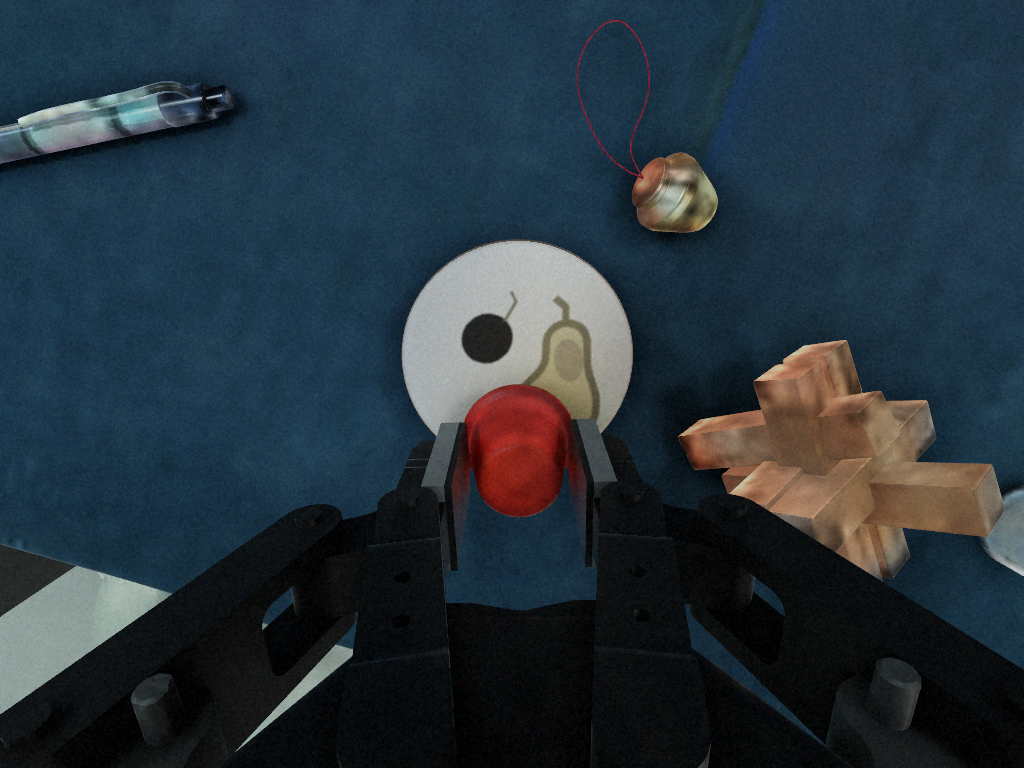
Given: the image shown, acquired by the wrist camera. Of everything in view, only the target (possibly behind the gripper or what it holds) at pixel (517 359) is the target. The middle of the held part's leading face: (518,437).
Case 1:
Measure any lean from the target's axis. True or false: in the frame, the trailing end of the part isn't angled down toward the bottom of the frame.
False
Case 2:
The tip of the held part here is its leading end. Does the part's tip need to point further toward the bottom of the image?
Yes
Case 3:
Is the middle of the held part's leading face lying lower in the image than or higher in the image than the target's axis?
lower
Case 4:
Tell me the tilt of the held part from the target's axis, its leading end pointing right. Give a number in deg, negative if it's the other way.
1
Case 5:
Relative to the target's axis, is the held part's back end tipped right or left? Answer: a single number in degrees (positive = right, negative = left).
-1
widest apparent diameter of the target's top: 232 px
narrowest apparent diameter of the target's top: 228 px
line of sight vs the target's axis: 8°
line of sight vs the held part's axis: 25°
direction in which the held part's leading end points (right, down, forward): [0.00, -0.34, 0.94]
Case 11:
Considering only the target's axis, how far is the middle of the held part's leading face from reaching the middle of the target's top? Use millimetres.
Can't tell exactly when looking along the axis: probably 6 to 25 mm. A side view would help.
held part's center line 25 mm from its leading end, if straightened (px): (520,464)
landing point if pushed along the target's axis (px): (517,428)
